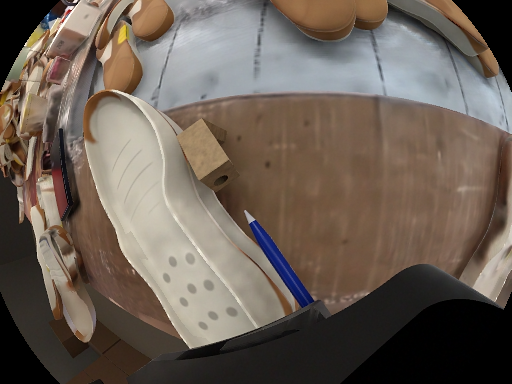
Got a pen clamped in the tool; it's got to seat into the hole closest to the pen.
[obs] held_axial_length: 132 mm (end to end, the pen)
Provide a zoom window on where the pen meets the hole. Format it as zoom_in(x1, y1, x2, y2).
zoom_in(170, 130, 290, 250)
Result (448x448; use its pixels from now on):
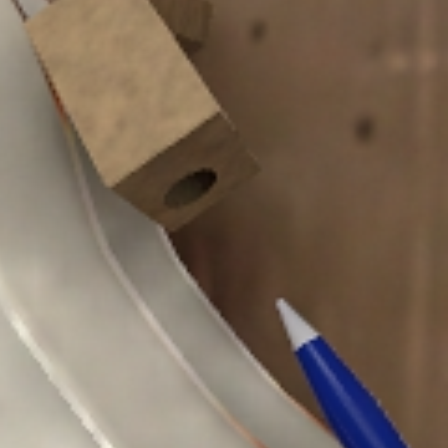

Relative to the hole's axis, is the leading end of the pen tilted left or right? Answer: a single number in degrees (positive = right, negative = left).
0

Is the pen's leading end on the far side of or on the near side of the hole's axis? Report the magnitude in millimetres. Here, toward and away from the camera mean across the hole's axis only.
1.9 mm to the near side
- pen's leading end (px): [279, 300]
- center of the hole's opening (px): [190, 189]
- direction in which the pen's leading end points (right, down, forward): [-0.54, -0.78, 0.31]
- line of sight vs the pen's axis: 75°

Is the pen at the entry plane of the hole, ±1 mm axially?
no
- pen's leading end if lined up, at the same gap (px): [267, 312]
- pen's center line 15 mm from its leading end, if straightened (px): [333, 384]
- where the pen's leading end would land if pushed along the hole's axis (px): [200, 176]
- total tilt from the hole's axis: 0°
